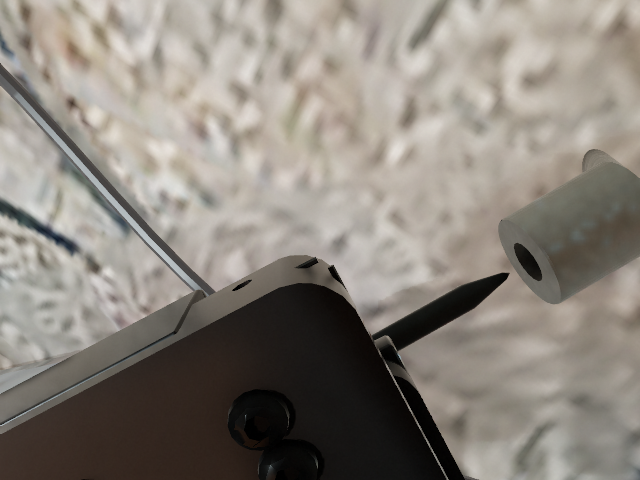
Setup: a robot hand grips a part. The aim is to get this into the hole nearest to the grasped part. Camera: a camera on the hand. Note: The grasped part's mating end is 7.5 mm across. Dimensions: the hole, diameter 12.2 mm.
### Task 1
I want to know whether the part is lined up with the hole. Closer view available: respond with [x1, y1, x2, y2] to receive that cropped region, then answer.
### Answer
[420, 200, 570, 350]
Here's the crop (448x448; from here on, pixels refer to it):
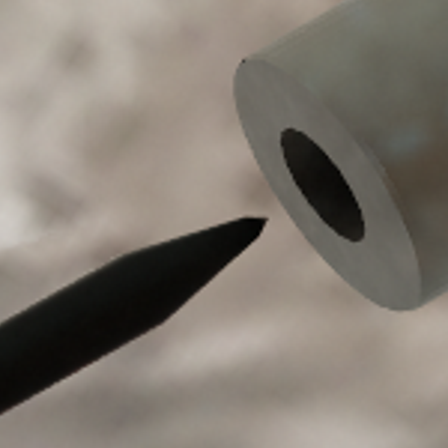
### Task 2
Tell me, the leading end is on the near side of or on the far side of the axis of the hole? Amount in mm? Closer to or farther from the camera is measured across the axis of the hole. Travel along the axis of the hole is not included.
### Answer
far side, 3 mm
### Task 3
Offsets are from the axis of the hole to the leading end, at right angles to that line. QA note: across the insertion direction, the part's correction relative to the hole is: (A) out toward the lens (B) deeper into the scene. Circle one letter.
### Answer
A
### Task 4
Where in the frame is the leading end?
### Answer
(269, 217)
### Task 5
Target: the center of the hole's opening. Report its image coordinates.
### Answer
(321, 185)
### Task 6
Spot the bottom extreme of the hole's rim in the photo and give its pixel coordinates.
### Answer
(360, 242)
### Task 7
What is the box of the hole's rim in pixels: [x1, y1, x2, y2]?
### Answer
[280, 128, 364, 242]
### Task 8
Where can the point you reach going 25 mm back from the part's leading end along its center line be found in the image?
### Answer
(40, 345)
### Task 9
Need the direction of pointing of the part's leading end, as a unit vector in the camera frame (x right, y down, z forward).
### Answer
[0.87, -0.48, 0.03]
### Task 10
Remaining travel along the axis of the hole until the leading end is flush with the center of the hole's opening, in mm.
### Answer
5 mm
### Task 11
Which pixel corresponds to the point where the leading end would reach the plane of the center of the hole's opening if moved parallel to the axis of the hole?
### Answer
(313, 191)
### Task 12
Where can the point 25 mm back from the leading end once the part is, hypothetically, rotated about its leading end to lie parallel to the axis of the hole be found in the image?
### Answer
(42, 348)
